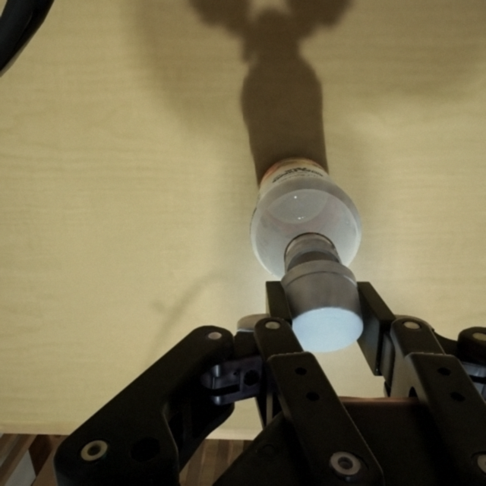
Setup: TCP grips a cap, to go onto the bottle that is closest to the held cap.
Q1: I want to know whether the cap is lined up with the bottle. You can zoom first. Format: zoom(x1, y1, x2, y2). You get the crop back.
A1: zoom(250, 210, 400, 360)
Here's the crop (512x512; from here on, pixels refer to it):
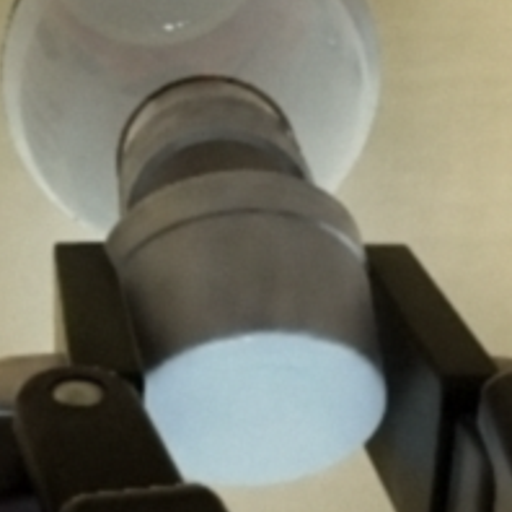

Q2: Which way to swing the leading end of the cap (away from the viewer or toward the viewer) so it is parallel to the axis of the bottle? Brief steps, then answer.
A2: If it were straight, the cap would be seen about 25° from end-on
It's seen about 49° from end-on
Its back end leans 49 - 25 = 24° away from the viewer, so its leading end points toward the viewer
Answer: Away
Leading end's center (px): (228, 262)
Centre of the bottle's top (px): (219, 215)
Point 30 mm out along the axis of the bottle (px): (243, 318)
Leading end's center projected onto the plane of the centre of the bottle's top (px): (219, 221)
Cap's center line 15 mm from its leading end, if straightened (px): (241, 317)
